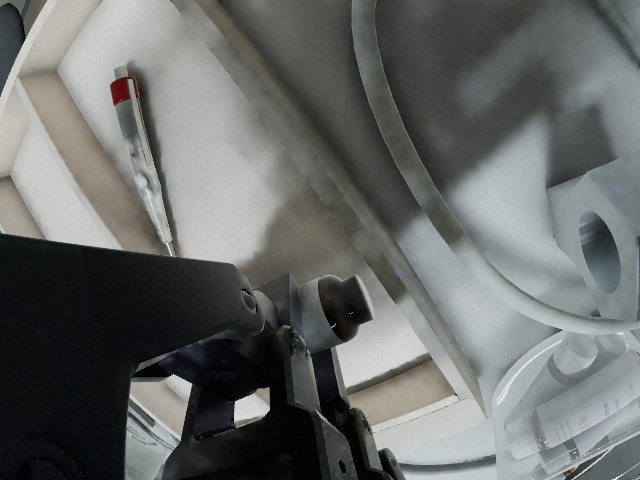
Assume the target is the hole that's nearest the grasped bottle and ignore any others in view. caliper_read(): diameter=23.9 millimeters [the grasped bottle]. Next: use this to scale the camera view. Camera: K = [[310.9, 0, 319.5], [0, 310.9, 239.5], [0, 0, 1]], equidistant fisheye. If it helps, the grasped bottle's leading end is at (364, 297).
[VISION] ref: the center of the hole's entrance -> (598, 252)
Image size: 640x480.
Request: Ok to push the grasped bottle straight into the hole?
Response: Not yet. Tilt the grasped bottle's tail end 6.5° up in the image and 5.4° away from the camera, pivoting on its leading end. Move the grasped bottle 11 mm down in the image and 4 mm towards the camera. Then slide it straight in.
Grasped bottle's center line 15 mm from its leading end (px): (324, 313)
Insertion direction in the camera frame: [0.87, -0.32, -0.38]
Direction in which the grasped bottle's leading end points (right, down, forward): [0.87, -0.41, -0.26]
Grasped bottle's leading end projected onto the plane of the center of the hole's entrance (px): (583, 220)
